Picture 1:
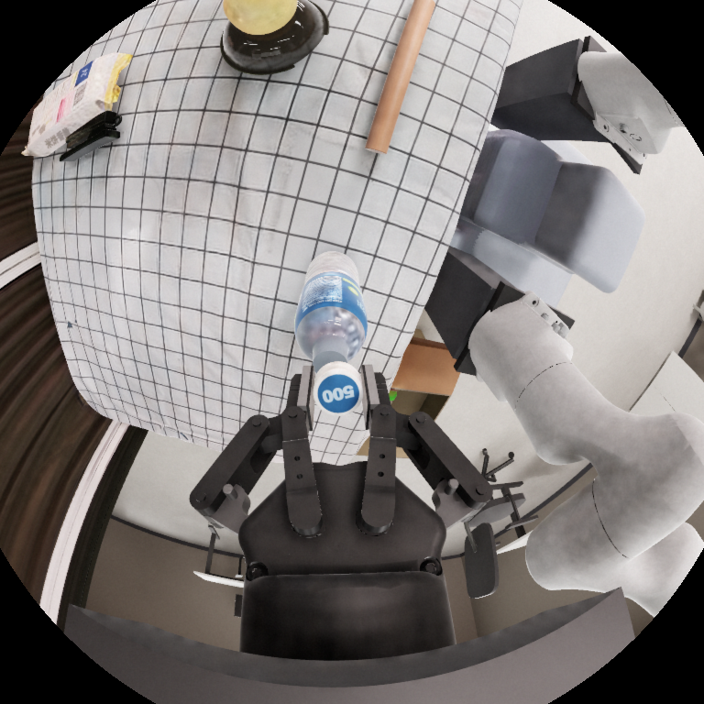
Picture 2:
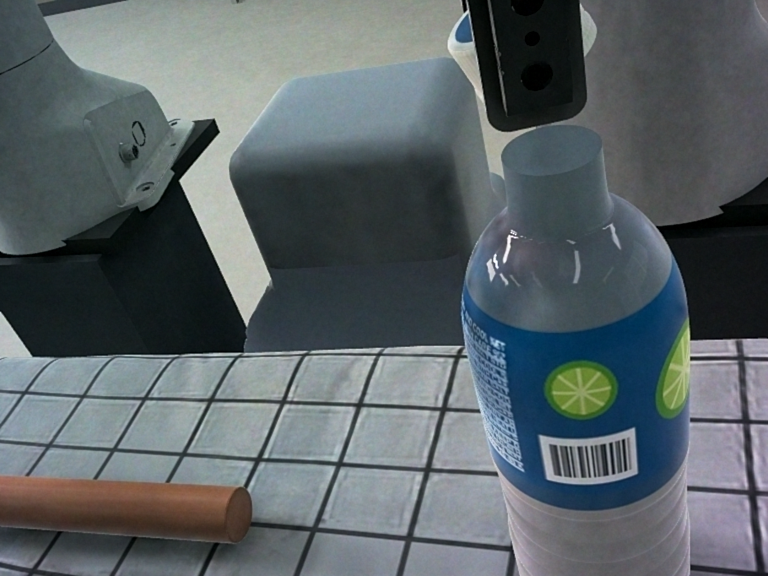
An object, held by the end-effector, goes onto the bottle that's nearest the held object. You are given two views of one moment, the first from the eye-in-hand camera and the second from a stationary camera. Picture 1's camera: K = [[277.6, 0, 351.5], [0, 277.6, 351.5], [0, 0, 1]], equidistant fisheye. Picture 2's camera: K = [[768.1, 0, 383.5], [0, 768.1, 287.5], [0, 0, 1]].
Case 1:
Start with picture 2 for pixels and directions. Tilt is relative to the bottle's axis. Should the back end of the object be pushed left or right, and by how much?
Right, 23°
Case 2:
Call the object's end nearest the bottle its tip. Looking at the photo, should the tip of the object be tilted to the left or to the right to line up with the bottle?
To the left.
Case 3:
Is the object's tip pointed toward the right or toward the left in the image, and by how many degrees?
Toward the right, 23°
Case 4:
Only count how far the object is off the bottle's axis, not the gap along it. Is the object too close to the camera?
No.
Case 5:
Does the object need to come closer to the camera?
Yes.
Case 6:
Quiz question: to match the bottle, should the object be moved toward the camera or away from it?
Toward it
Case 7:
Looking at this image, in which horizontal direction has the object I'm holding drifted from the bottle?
To the left.
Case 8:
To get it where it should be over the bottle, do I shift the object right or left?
right
